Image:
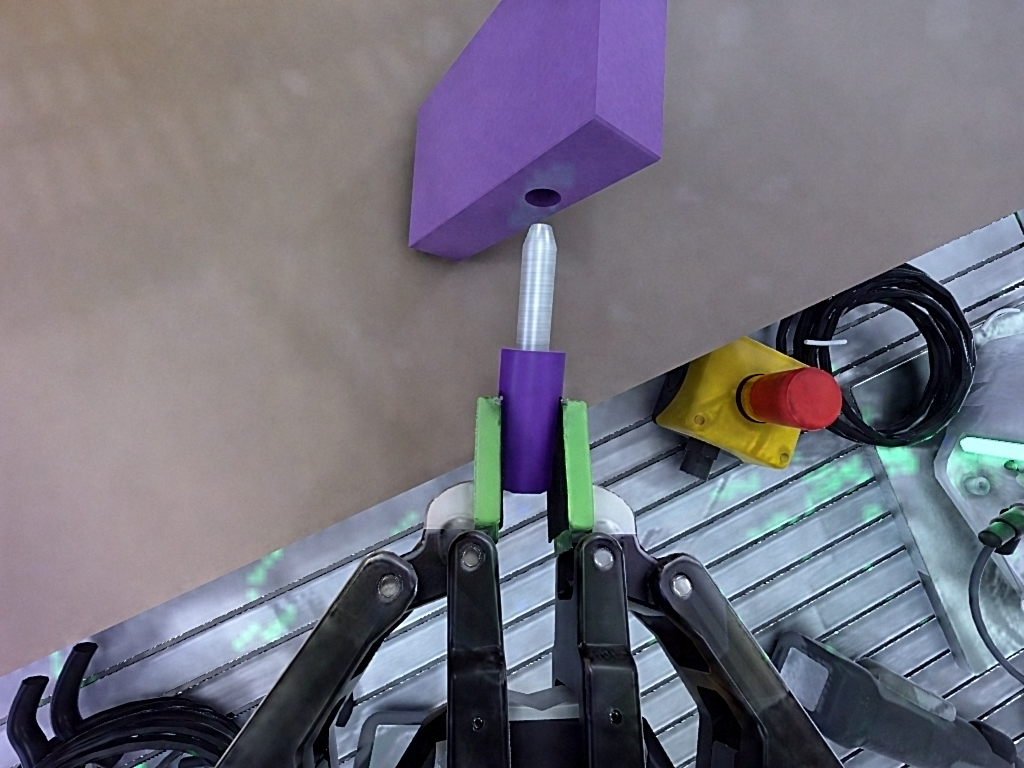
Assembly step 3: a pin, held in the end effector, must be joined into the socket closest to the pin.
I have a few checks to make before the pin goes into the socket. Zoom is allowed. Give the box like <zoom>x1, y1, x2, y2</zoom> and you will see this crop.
<zoom>400, 120, 660, 380</zoom>
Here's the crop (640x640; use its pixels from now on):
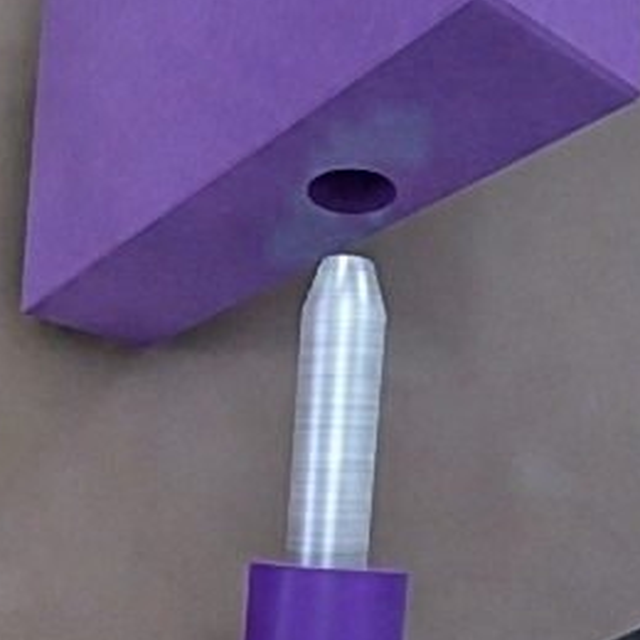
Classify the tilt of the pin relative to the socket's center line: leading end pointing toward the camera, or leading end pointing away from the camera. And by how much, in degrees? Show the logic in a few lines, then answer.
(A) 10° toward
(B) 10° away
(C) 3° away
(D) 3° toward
If it were straight, the pin would be seen about 66° from end-on
It's seen about 76° from end-on
Its back end leans 76 - 66 = 10° away from the camera, so its leading end points toward the camera
Answer: A
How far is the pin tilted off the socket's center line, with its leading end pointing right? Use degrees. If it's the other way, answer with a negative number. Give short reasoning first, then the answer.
Leading end at (347, 261)
30 mm back along its center line: (329, 514)
If it were straight, that would be at (334, 510)
The difference has a component of 4.6 px left
At about 8.36 px/mm, that's 4.6 / 8.36 = 0.6 mm
Its back end leans asin(0.6 / 30) = 1° that way, so its leading end points right
Answer: 1
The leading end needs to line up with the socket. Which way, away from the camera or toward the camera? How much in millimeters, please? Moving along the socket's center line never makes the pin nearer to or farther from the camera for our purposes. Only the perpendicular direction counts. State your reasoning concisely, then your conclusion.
Leading end at (347, 261), socket at (351, 192)
Gap along the axis ≈ 9.7 mm
Pushed straight in, it lands at (351, 182)
Its miss has a component of 10.4 px toward the camera
Scale that way ≈ 4.22 px/mm
Offset = 10.4 / 4.22 = 2.5 mm
Answer: 2.5 mm away
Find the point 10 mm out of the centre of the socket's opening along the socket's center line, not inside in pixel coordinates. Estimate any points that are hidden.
(347, 272)
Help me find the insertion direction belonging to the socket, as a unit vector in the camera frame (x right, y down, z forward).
[0.06, -1.00, 0.06]
